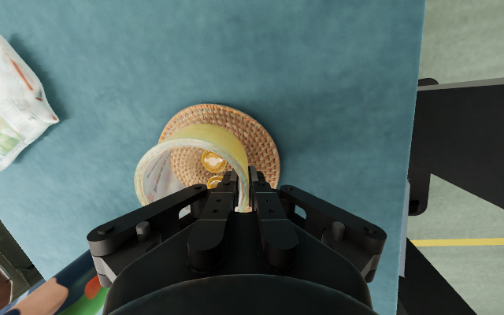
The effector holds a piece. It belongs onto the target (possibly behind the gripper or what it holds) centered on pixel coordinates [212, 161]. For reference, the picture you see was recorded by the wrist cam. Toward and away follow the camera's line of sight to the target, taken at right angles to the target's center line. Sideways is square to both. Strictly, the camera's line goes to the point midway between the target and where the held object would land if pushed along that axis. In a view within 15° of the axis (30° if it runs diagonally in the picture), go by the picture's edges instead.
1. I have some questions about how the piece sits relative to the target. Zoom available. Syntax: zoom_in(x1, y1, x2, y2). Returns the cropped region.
zoom_in(170, 90, 280, 200)
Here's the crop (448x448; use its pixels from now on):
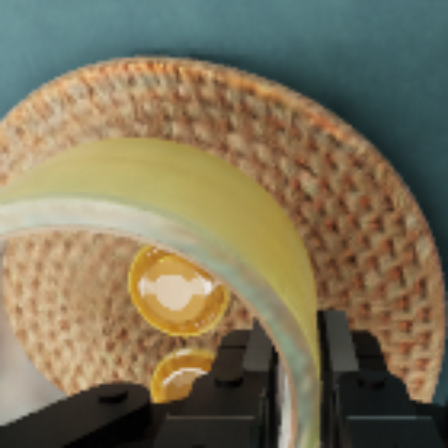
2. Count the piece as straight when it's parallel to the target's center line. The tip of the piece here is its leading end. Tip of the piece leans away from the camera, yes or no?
Yes
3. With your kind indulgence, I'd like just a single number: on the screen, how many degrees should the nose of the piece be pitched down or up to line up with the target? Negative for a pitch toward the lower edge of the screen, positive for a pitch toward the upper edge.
-11°
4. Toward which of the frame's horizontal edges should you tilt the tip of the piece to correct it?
Toward the bottom edge
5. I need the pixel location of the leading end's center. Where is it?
[150, 302]
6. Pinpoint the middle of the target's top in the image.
[173, 292]
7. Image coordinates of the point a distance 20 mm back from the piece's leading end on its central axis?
[133, 338]
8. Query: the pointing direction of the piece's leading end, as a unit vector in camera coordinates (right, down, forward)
[-0.05, -0.39, 0.92]
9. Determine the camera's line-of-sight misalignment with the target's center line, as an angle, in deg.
31
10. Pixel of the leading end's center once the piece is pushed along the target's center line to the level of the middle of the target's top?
[166, 289]
